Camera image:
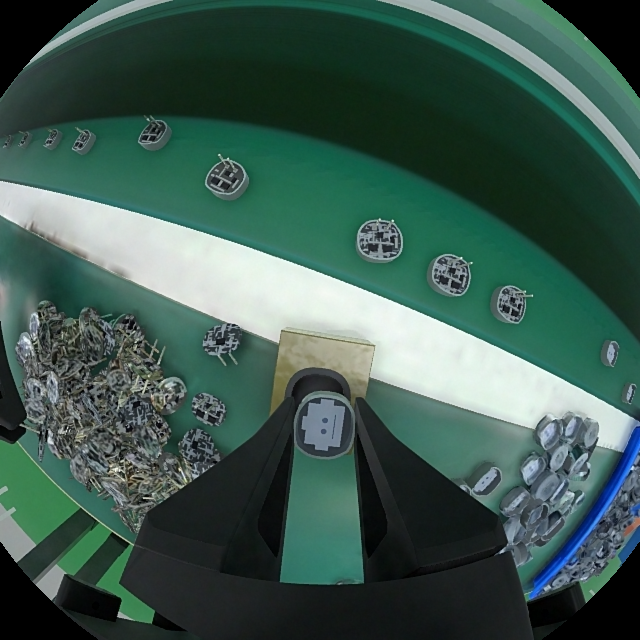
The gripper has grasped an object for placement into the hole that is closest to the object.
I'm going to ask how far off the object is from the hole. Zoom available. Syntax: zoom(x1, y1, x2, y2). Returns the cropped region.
zoom(260, 340, 380, 460)
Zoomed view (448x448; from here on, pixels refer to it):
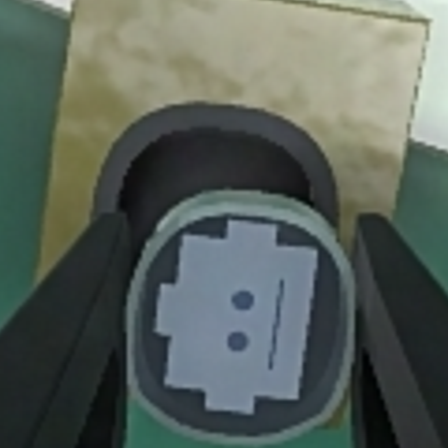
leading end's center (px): (240, 305)
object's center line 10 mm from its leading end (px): (240, 330)
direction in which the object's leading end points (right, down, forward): [0.02, 0.10, 0.99]
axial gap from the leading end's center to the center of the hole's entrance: 2.4 cm
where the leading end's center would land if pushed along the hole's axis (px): (239, 237)
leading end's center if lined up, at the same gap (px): (209, 305)
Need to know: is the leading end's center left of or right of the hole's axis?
right
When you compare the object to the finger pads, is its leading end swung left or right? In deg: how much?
0°
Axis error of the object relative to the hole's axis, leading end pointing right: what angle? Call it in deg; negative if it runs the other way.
1
